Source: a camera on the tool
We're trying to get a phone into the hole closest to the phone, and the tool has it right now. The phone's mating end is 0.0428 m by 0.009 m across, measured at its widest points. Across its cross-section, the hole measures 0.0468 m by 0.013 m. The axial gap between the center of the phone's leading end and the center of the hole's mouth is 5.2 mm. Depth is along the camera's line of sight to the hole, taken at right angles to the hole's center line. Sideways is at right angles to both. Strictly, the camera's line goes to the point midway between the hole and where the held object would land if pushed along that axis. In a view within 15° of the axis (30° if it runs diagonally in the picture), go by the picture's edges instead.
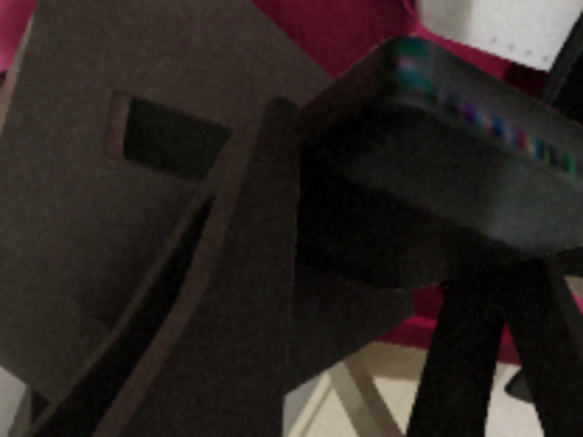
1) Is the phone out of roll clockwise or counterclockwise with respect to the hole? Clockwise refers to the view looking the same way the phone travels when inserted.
Clockwise
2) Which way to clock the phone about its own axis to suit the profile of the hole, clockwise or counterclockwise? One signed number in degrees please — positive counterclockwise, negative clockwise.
5.9
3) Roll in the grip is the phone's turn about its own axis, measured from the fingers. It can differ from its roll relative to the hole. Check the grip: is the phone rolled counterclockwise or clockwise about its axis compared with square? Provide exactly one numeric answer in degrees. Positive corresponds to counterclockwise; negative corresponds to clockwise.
2.1
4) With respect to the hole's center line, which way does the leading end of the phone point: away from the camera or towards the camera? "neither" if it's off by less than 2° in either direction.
Away
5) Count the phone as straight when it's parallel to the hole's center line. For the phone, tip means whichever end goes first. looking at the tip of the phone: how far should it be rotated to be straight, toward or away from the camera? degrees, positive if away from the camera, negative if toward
-10.4°
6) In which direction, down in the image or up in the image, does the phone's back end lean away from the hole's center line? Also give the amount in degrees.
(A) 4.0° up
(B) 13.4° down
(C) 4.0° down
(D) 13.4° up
C
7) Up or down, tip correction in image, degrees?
Down 4.0°
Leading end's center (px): (309, 243)
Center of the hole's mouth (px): (244, 164)
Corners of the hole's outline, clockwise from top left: (130, 97), (338, 169), (342, 221), (121, 157)
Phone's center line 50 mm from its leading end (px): (516, 147)
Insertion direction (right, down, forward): [-0.60, 0.46, 0.65]
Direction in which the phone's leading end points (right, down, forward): [-0.54, 0.32, 0.78]
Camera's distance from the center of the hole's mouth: 12.1 cm
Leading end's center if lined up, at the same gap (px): (258, 151)
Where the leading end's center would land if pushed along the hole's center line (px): (293, 254)
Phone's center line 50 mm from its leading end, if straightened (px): (524, 95)
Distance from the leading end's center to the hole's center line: 20 mm
